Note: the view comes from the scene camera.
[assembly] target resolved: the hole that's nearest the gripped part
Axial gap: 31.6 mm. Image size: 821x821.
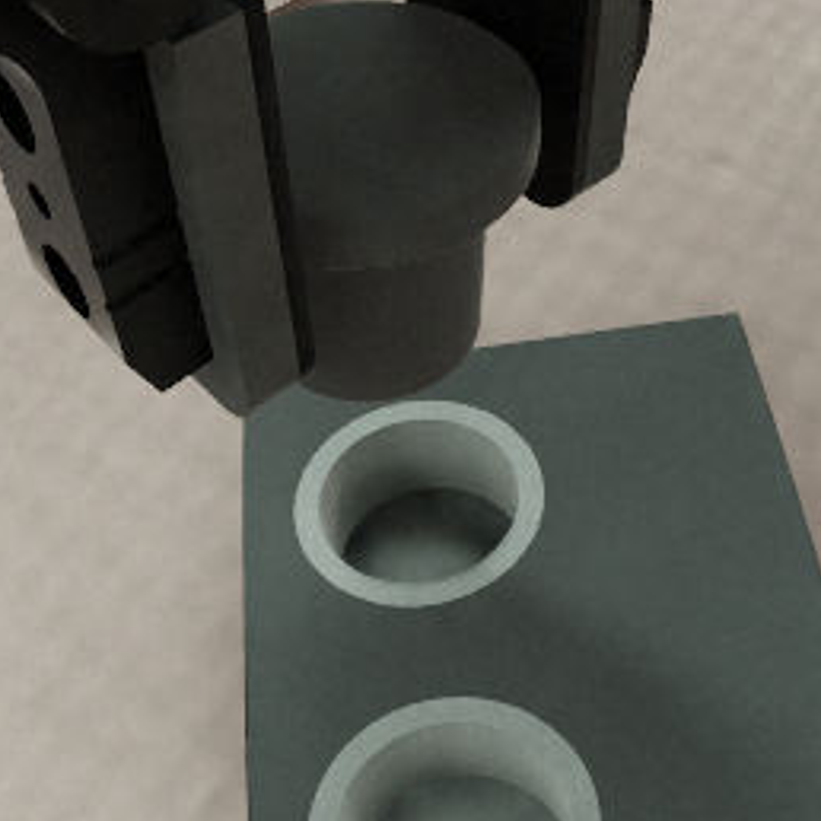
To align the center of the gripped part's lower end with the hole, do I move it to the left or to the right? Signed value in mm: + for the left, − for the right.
-1.0
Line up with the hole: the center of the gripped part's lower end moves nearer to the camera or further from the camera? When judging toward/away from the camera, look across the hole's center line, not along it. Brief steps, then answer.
Bottom at (370, 324), hole at (417, 497)
Gap along the axis ≈ 31.6 mm
Pushed straight in, it lands at (412, 511)
Its miss has a component of 12.1 px nearer to the camera
Scale that way ≈ 6.97 px/mm
Offset = 12.1 / 6.97 = 1.7 mm
Answer: further
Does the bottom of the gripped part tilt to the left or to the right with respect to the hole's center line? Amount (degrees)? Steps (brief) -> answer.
Bottom at (370, 324)
20 mm back along its center line: (358, 165)
If it were straight, that would be at (336, 165)
The difference has a component of 22.1 px to the right
At about 11.74 px/mm, that's 22.1 / 11.74 = 1.9 mm
Its back end leans asin(1.9 / 20) = 5° that way, so its bottom points to the left
Answer: 5 degrees left
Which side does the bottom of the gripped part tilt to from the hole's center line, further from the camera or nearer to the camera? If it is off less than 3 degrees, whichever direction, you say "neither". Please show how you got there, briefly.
If it were straight, the gripped part would be seen about 44° from end-on
It's seen about 43° from end-on
Its back end leans 44 - 43 = 1° nearer to the camera, so its bottom points further from the camera
Answer: neither
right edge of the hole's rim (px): (516, 475)
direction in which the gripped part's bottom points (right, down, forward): [0.00, 0.61, 0.79]
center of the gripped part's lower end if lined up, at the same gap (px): (378, 309)
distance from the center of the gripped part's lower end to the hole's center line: 2.0 mm
